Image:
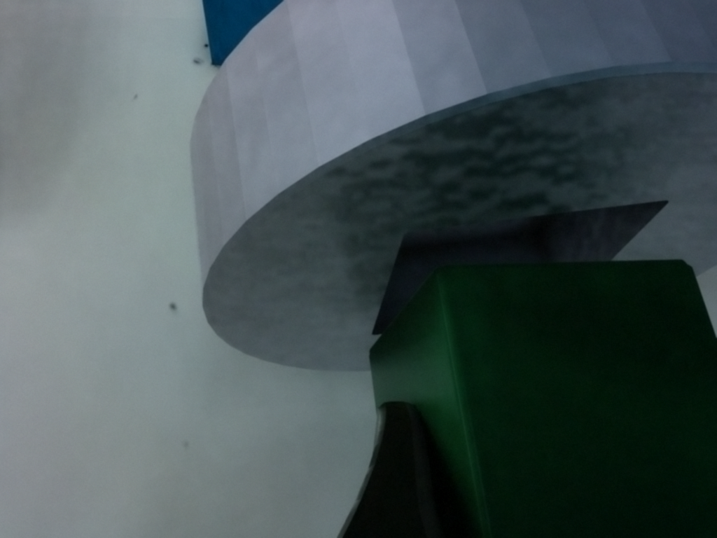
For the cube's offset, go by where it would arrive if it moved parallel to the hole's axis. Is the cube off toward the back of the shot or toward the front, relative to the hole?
Toward the front

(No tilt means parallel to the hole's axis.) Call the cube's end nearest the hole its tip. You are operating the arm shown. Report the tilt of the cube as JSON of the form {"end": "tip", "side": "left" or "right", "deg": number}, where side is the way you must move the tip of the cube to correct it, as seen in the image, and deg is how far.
{"end": "tip", "side": "left", "deg": 5}

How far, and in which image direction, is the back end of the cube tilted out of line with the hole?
5° to the left
